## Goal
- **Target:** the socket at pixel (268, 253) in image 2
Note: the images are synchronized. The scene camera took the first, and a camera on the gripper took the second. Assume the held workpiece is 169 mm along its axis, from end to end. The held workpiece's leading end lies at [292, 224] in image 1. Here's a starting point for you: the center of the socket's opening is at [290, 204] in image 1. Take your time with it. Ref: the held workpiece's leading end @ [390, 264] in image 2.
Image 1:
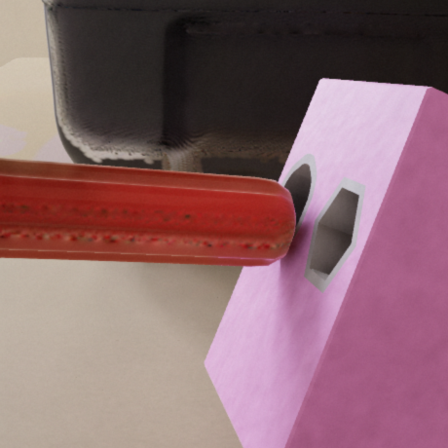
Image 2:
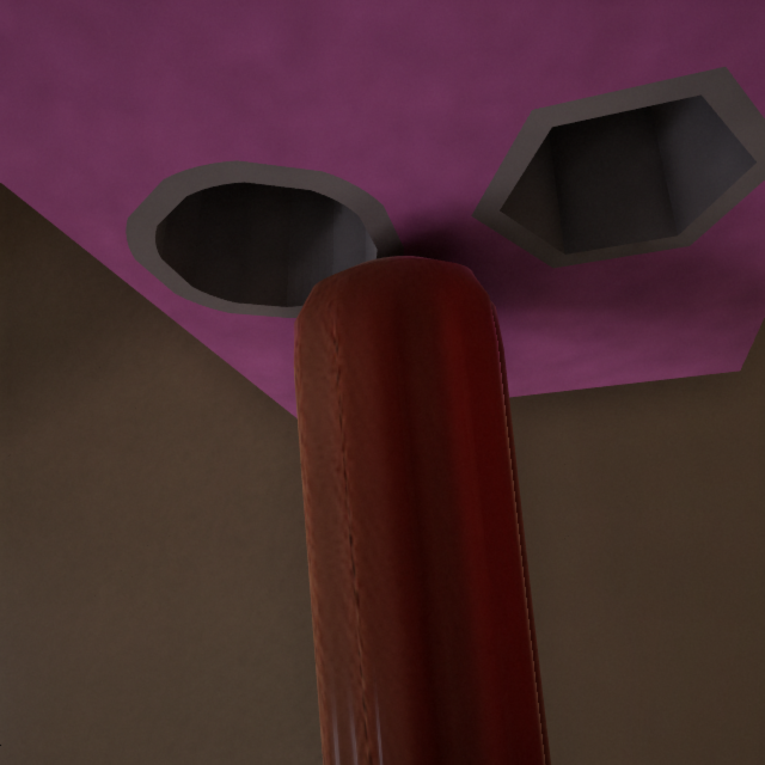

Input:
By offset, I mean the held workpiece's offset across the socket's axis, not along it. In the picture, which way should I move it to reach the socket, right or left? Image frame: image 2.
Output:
left
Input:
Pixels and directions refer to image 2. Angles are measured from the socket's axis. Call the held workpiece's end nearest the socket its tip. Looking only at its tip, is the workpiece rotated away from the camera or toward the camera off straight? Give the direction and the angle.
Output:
Toward the camera, 15°
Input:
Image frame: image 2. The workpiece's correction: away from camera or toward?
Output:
Away from the camera.
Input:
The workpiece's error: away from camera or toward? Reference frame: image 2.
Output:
Toward the camera.
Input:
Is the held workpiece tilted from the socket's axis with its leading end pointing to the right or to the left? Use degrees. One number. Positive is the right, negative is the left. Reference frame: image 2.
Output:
-6
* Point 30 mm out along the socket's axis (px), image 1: [160, 155]
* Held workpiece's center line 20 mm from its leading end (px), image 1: [194, 218]
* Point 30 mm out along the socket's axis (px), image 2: [245, 608]
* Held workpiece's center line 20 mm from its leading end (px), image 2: [412, 494]
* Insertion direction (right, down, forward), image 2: [-0.01, -0.92, 0.39]
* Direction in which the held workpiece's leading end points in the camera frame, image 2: [-0.09, -0.99, 0.12]
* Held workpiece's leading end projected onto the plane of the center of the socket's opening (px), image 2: [390, 251]
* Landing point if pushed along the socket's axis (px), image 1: [298, 226]
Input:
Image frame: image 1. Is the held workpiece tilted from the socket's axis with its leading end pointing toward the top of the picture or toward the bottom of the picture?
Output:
Up
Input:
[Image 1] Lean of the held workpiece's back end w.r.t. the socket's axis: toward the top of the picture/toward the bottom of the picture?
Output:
Down
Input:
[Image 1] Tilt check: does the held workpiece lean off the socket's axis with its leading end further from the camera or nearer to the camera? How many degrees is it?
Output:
1° nearer
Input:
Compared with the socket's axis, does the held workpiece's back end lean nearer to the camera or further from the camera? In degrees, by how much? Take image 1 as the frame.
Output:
1° further
